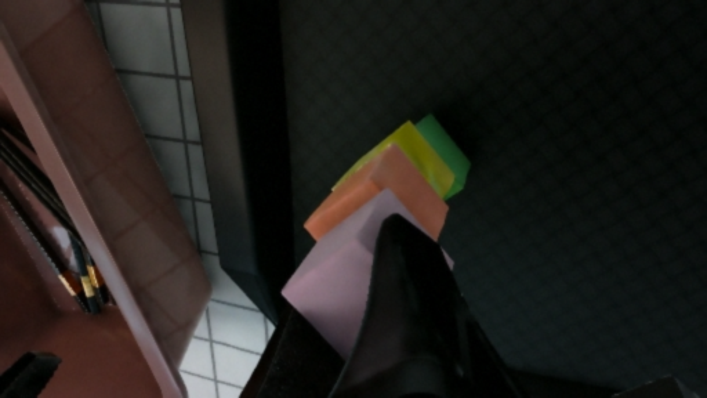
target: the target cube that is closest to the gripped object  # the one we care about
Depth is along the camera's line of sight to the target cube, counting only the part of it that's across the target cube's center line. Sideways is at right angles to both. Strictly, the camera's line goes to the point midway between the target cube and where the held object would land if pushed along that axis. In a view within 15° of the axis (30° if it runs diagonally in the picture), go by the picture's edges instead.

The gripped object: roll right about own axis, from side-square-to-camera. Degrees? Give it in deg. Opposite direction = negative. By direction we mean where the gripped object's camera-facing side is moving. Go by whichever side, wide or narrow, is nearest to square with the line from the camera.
25

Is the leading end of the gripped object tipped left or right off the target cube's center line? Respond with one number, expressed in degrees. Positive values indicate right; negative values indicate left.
-1
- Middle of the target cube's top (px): [365, 239]
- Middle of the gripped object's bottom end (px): [384, 249]
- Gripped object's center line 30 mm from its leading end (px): [359, 301]
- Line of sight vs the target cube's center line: 34°
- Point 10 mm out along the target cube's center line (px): [356, 253]
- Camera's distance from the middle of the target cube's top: 18.2 cm
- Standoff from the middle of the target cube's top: 3 mm
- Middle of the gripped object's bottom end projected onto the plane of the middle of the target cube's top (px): [386, 246]
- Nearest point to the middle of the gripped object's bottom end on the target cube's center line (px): [363, 242]
